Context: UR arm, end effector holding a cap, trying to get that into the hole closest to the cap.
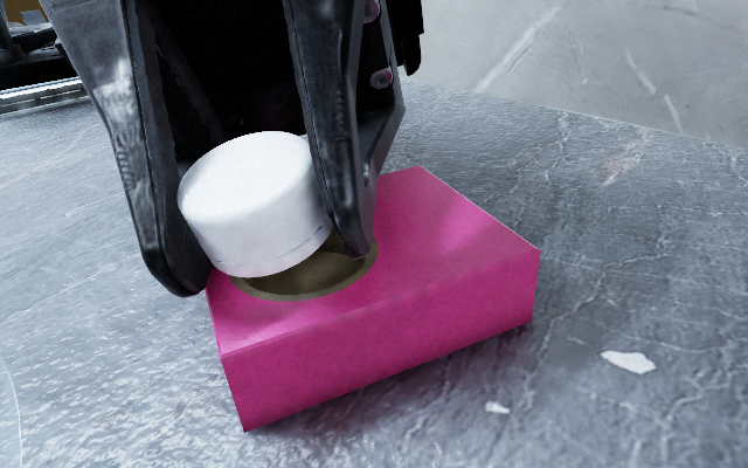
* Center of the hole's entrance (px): [303, 253]
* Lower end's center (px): [271, 227]
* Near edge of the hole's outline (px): [312, 292]
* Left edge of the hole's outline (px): [237, 266]
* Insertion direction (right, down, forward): [0.07, 0.85, 0.52]
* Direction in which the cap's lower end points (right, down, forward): [0.20, 0.70, 0.68]
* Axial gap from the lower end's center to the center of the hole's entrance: 1.04 cm
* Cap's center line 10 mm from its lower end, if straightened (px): [263, 186]
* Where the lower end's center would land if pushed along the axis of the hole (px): [279, 265]

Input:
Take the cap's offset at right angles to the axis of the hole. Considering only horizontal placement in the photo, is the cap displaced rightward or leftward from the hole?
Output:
It's displaced leftward.

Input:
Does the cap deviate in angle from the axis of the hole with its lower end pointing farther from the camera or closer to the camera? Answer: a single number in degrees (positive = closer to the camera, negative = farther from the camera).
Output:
-10.5

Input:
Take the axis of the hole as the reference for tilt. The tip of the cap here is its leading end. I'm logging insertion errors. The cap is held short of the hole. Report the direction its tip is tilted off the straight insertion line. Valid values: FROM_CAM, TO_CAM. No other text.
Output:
FROM_CAM

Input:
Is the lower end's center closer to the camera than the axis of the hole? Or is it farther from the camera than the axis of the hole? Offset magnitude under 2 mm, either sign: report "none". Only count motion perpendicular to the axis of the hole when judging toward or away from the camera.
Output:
Closer

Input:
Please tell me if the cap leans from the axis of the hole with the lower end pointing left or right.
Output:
Right

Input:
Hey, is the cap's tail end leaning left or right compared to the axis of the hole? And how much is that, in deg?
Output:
10.5 degrees left
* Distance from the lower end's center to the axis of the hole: 0.67 cm
